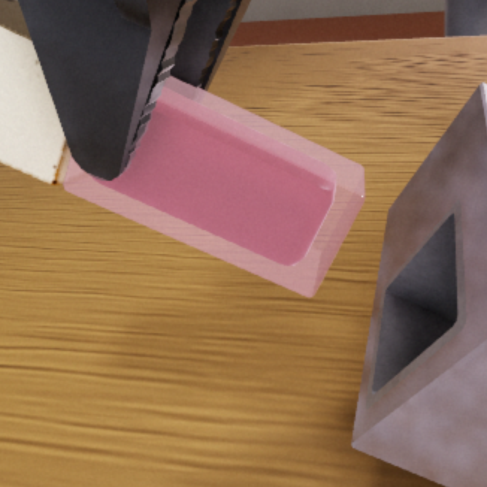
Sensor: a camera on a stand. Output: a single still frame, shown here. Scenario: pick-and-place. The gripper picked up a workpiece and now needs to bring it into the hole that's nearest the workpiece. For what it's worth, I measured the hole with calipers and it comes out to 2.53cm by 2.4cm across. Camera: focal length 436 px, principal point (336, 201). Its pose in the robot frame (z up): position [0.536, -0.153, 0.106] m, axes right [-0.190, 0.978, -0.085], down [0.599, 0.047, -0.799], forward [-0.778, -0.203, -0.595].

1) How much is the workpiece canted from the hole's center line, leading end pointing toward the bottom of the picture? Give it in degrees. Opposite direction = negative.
-1

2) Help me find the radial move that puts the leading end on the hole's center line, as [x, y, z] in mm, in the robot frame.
[9.3, 0.1, 0.2]

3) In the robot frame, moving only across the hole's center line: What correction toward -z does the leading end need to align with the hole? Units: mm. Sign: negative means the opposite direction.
-0.2

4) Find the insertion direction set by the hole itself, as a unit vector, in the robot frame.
[0.00, 0.87, -0.49]

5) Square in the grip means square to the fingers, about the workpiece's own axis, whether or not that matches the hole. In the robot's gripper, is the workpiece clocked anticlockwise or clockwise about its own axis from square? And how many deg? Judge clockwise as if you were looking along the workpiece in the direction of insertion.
13° anticlockwise

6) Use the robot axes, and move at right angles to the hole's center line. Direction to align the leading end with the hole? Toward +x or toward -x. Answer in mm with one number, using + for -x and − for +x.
-9.3

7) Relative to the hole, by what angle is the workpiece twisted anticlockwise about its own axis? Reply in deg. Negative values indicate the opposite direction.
20

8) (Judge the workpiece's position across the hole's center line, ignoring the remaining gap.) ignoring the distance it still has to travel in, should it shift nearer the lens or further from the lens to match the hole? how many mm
nearer the lens, 6.9 mm
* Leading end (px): (341, 229)
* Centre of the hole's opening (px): (413, 301)
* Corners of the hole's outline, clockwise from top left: (454, 210), (458, 321), (371, 397), (385, 289)
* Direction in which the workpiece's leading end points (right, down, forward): [0.90, 0.42, 0.10]
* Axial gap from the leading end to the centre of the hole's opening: 15.7 mm
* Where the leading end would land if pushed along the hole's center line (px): (415, 264)
